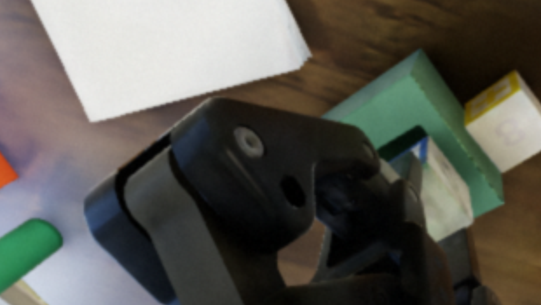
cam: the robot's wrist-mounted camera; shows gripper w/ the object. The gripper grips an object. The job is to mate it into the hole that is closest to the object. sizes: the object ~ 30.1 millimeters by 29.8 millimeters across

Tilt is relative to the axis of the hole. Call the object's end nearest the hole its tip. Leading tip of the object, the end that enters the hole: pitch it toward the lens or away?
Toward the lens

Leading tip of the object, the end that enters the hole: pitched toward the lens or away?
Away

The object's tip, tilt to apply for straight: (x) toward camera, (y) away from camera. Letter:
x

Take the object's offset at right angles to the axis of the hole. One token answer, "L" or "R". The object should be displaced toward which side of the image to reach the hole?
L

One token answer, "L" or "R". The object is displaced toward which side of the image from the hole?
R
